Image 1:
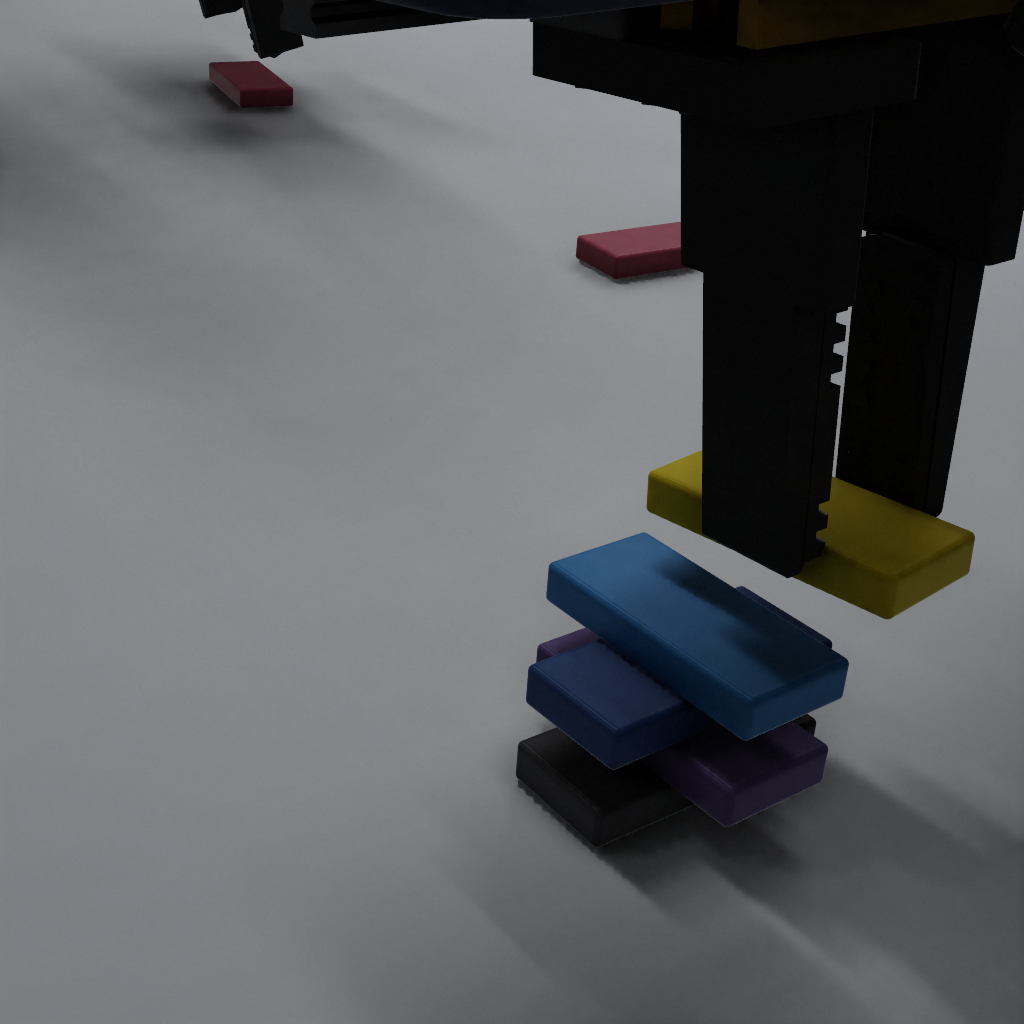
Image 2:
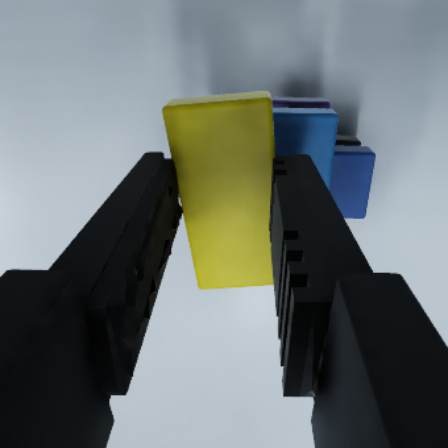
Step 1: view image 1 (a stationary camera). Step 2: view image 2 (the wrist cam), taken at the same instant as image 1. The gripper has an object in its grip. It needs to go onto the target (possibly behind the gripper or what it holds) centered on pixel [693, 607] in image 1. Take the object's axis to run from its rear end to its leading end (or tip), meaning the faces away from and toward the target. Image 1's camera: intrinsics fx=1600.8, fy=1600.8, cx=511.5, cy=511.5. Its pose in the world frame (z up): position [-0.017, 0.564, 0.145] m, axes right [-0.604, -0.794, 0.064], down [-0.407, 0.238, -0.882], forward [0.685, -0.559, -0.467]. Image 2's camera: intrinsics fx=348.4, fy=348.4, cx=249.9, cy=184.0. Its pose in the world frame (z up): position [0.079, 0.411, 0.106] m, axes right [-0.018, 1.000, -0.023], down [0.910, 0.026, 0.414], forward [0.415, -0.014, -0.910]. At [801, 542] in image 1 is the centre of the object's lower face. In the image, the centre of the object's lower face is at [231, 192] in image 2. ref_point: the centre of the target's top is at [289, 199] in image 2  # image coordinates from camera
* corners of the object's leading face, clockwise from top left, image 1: [643, 512], [729, 474], [971, 575], [888, 624]
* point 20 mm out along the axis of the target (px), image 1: [710, 483]
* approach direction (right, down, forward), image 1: [-0.06, 0.88, 0.47]
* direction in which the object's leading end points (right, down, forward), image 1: [-0.02, 0.89, 0.45]
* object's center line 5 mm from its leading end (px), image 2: [230, 204]
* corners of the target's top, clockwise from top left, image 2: [251, 111], [340, 113], [320, 270], [248, 268]
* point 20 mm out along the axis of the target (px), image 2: [297, 244]
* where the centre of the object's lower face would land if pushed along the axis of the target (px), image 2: [234, 175]
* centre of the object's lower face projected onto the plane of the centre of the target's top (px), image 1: [791, 600]
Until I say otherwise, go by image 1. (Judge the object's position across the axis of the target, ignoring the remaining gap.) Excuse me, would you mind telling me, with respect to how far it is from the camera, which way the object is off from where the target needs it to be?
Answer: Too far from the camera
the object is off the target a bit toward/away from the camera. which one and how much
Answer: away, 6.5 mm
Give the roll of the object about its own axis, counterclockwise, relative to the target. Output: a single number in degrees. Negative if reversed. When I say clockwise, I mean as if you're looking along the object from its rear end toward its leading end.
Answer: 6
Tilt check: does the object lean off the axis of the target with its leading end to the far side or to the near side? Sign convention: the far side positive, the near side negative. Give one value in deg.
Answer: -1
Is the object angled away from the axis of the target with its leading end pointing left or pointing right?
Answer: right
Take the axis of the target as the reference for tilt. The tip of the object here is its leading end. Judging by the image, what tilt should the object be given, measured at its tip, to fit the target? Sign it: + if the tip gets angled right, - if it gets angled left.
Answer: -3°
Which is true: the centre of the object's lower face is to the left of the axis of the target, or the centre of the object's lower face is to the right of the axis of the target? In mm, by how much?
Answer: 13.7 mm right
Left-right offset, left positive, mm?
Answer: -13.7 mm
